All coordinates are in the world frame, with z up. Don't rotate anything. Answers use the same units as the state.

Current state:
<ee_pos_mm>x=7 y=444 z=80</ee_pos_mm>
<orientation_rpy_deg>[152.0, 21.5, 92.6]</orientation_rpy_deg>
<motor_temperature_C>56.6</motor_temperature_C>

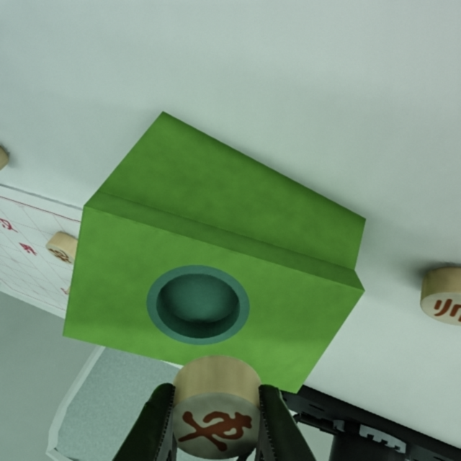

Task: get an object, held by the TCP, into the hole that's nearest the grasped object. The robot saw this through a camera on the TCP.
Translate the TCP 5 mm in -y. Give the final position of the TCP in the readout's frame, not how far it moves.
x=7 y=439 z=80
